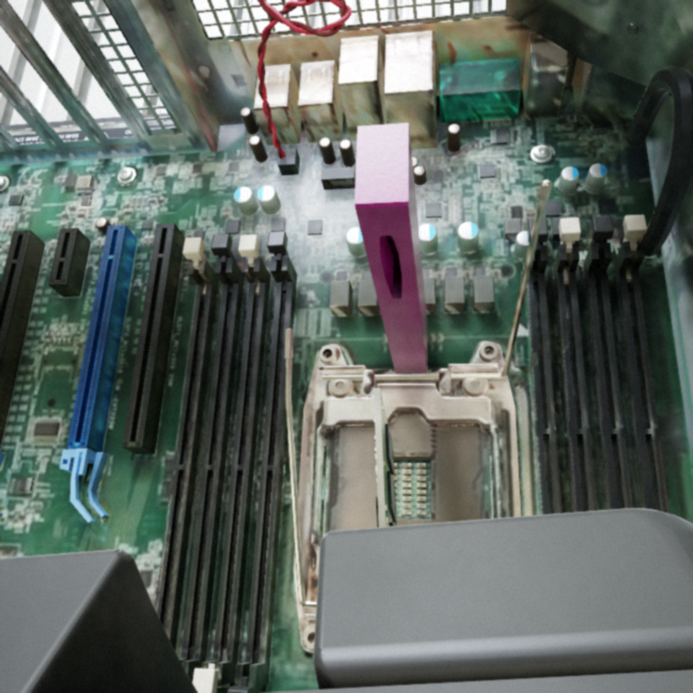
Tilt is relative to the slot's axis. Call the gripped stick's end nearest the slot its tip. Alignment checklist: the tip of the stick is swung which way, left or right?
left
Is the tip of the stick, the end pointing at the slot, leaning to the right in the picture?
No
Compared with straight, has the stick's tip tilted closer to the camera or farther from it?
Farther from the camera.
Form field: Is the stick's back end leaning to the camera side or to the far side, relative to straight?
The back end leans 9° to the camera side.
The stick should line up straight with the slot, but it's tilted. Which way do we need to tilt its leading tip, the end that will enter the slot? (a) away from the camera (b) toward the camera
b
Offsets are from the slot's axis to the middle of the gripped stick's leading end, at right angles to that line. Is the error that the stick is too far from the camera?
Yes
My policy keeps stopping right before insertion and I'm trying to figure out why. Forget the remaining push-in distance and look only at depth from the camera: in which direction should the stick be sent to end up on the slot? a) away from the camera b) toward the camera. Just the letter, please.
b
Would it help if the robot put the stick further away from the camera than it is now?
No
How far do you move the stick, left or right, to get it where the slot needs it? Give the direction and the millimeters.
1 mm right
